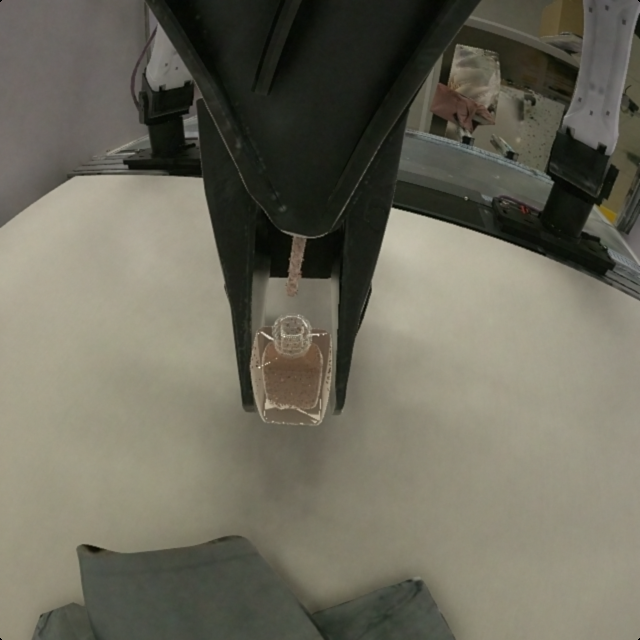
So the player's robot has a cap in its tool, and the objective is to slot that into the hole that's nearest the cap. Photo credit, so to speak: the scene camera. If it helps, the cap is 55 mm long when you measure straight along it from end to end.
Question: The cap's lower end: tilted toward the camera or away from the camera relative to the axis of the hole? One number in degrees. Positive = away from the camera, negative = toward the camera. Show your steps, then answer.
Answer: If it were straight, the cap would be seen about 47° from end-on
It's seen about 50° from end-on
Its rear end leans 50 - 47 = 3° away from the camera, so its lower end points toward the camera
So: -3
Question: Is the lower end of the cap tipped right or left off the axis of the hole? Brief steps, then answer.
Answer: Lower end at [291, 295]
20 mm back along its center line: [300, 240]
If it were straight, that would be at [291, 241]
The difference has a component of 9.6 px right
At about 3.62 px/mm, that's 9.6 / 3.62 = 2.7 mm
Its rear end leans asin(2.7 / 20) = 8° that way, so its lower end points left
So: left
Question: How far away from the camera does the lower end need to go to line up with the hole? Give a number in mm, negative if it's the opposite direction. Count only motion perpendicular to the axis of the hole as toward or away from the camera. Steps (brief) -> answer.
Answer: Lower end at [291, 295], hole at [292, 325]
Gap along the axis ≈ 1.0 mm
Pushed straight in, it lands at [291, 297]
Its miss has a component of 27.7 px away from the camera
Scale that way ≈ 2.33 px/mm
Offset = 27.7 / 2.33 = 11.9 mm
So: -11.9
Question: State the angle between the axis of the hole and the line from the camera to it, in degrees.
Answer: 42
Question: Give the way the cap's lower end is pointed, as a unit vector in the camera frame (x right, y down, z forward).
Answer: [-0.18, 0.71, 0.68]
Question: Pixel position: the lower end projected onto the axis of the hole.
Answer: [292, 322]
